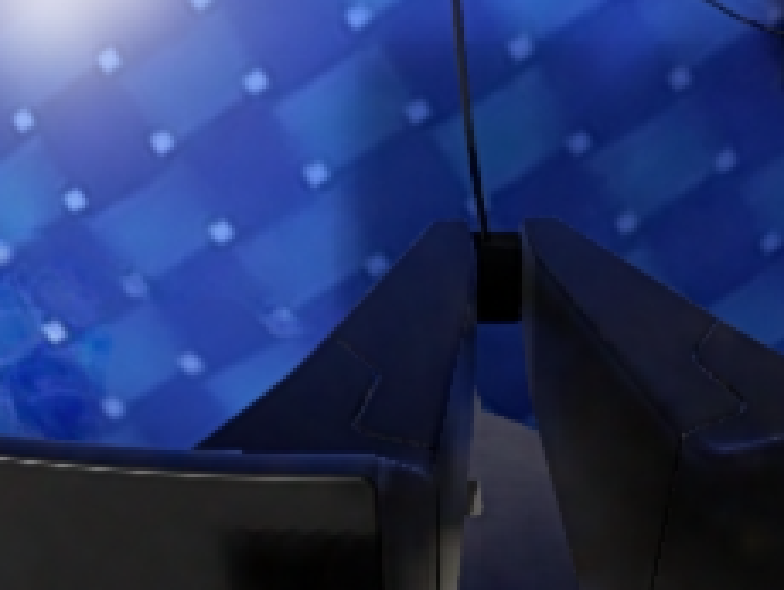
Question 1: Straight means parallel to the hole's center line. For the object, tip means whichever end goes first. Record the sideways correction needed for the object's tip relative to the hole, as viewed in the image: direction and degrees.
Left, 7.9°

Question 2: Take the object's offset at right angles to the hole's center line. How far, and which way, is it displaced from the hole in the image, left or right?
3.2 mm right

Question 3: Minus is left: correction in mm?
-3.2 mm

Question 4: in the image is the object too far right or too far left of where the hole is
too far right

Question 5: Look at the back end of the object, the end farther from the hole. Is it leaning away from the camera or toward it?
Toward it

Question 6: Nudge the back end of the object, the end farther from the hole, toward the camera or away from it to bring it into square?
Away from it
